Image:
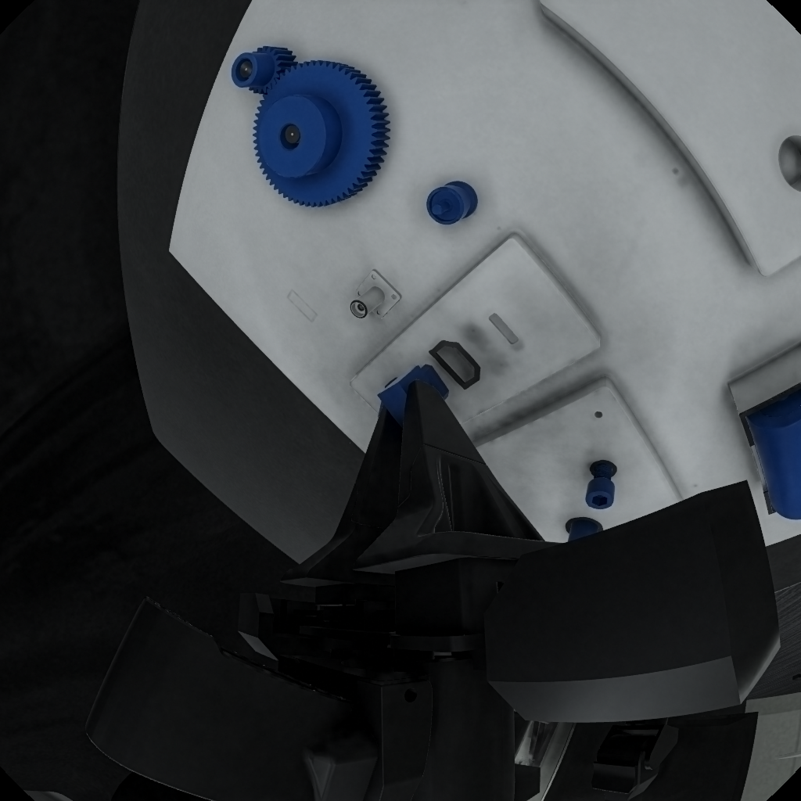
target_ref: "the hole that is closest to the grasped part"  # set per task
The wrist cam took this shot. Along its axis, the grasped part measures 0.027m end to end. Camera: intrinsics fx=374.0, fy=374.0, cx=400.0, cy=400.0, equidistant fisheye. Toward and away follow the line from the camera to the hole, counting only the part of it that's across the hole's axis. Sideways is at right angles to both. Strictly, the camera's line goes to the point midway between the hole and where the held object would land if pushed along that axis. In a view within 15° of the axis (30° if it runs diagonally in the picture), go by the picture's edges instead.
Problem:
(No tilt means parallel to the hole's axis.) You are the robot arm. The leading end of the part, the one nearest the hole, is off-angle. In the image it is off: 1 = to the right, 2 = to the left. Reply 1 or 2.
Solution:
1

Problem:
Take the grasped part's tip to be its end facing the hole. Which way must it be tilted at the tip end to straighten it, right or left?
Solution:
left

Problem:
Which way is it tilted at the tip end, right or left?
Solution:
right

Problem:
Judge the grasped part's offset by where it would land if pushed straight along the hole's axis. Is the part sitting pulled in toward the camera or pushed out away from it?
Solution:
Pushed out away from the camera, 9 mm.

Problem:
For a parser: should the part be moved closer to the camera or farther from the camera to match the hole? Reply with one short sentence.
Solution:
It should be moved closer to the camera.

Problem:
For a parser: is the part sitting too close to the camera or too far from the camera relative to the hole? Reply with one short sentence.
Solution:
It is too far from the camera.

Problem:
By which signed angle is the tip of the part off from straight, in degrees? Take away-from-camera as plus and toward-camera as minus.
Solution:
+8°

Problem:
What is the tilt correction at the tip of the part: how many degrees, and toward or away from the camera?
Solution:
8° toward the camera

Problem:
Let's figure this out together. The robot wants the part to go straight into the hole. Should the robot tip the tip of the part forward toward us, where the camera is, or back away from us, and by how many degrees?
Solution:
Forward toward us, 8 degrees.

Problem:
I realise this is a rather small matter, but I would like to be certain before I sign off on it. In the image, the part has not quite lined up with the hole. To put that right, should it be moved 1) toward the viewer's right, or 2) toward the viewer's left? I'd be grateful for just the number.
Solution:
1

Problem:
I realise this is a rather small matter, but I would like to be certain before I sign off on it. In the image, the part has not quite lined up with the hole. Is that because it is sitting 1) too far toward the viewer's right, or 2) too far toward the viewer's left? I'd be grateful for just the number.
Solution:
2
